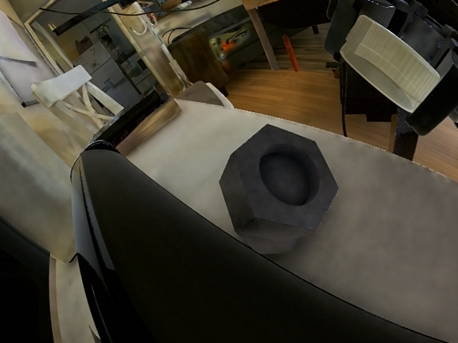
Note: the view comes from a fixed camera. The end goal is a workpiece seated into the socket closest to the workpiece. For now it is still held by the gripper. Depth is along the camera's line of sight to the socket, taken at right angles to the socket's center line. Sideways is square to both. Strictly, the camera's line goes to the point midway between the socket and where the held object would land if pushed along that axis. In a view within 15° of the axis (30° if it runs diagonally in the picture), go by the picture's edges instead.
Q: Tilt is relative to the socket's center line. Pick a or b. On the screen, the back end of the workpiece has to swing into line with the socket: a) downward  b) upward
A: a
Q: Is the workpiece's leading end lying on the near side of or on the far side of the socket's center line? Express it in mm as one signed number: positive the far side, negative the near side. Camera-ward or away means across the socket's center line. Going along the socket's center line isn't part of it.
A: +7
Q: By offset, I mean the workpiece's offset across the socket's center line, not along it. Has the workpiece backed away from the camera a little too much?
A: Yes
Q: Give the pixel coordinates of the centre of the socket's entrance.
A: (291, 172)
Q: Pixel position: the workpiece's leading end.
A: (379, 77)
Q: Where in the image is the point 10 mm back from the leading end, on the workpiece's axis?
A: (398, 50)
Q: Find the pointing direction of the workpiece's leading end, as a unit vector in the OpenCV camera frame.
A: [-0.18, 0.52, 0.83]
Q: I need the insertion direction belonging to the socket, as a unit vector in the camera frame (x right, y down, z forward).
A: [-0.22, 0.45, 0.87]
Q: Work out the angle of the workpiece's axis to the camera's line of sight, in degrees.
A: 79
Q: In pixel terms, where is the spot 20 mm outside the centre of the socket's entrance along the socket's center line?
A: (318, 145)
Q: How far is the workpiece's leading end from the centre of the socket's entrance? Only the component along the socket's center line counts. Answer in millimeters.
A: 50 mm
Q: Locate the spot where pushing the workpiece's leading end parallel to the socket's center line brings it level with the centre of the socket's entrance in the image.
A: (299, 163)
